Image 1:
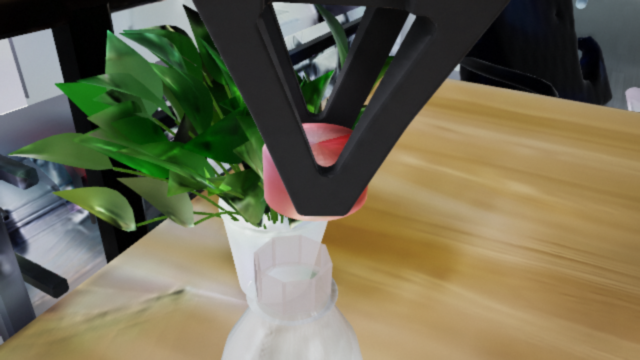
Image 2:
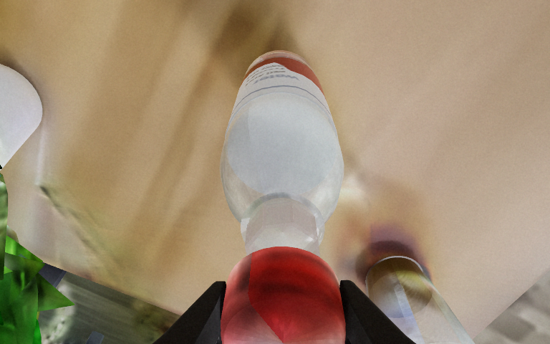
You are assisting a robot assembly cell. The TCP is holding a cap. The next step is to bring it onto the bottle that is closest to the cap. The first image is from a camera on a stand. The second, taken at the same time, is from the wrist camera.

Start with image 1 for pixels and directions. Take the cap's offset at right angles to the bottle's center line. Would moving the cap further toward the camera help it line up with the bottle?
Yes
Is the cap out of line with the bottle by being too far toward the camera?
No
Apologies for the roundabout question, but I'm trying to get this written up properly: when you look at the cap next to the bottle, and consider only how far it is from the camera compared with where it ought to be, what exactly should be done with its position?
Move it closer to the camera
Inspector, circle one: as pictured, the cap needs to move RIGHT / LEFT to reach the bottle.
Left
